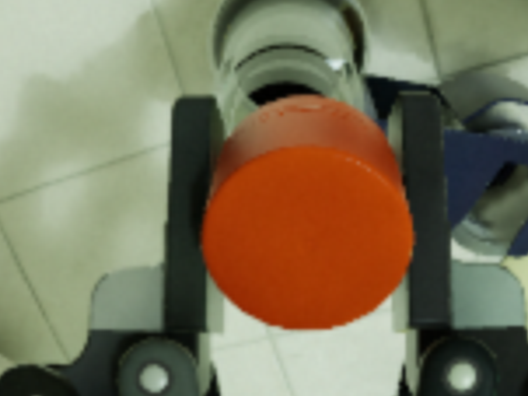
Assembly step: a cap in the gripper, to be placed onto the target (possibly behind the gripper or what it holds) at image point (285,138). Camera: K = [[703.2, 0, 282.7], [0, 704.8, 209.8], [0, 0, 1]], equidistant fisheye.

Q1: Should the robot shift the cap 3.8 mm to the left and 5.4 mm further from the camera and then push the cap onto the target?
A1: Not yet. That move goes the wrong way. Move the cap 3.8 mm to the left and 5.4 mm nearer to the camera. Then guide it straight on.
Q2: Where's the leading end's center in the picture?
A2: (307, 182)
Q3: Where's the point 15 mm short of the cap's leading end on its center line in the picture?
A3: (307, 223)
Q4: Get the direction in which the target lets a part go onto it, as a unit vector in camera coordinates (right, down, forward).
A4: [0.02, -0.43, 0.90]
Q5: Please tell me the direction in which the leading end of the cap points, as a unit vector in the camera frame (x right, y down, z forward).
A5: [0.03, -0.46, 0.89]
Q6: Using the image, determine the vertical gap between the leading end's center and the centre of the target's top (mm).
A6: 7.5
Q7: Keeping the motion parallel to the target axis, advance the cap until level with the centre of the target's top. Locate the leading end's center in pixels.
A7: (306, 166)
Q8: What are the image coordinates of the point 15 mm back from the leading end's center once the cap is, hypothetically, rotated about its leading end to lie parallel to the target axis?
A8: (308, 220)
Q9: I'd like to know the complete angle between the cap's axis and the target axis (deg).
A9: 2
